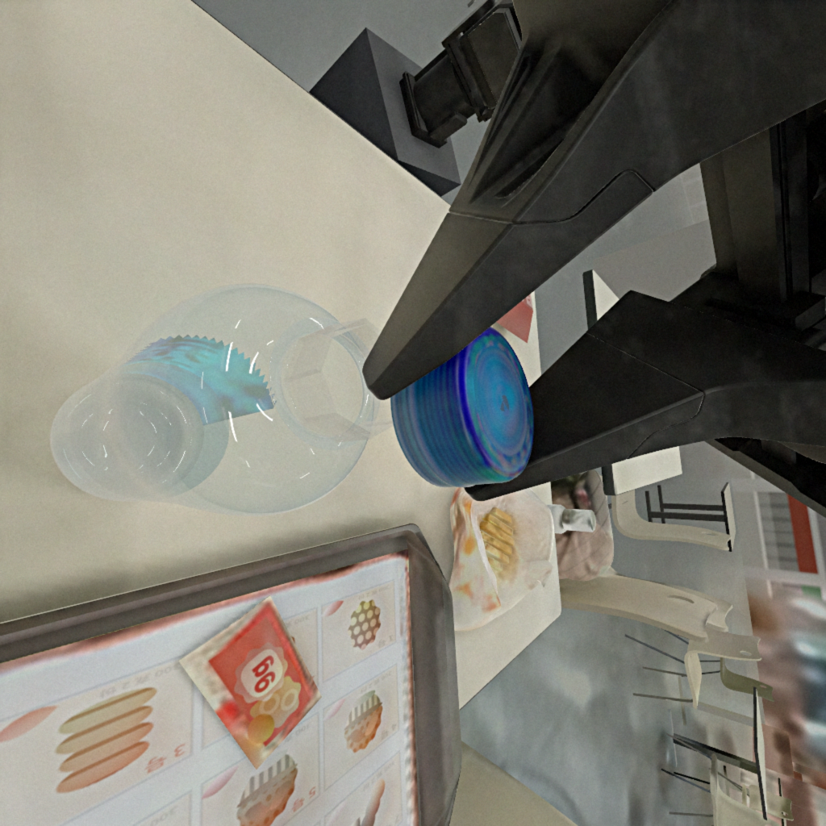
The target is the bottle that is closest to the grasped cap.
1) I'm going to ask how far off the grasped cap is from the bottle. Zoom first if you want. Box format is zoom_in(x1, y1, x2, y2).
zoom_in(270, 210, 620, 560)
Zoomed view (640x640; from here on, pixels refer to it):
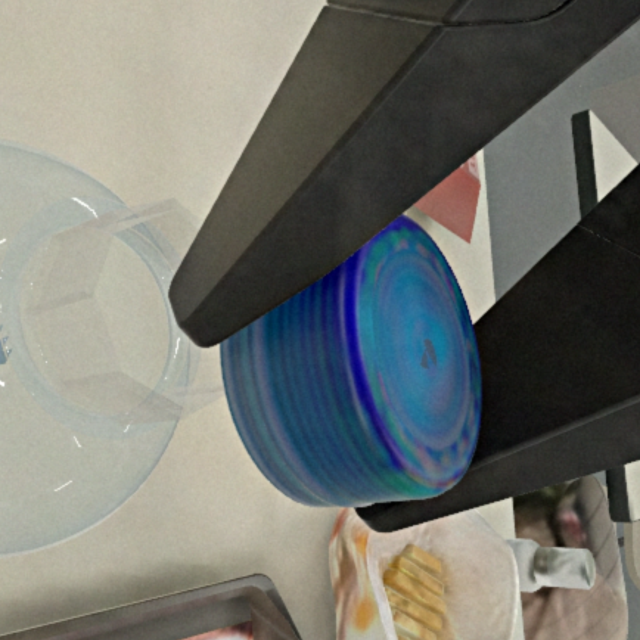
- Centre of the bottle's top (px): (178, 306)
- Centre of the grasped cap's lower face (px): (309, 372)
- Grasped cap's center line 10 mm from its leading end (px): (380, 357)
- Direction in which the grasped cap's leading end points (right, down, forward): [-0.76, 0.16, 0.63]
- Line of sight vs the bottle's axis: 44 deg
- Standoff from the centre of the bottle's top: 12 mm
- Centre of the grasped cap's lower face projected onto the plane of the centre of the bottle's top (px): (237, 382)
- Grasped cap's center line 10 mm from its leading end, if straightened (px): (380, 362)
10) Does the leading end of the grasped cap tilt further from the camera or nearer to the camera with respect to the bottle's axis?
Nearer
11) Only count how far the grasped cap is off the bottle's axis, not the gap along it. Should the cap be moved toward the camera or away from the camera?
toward the camera
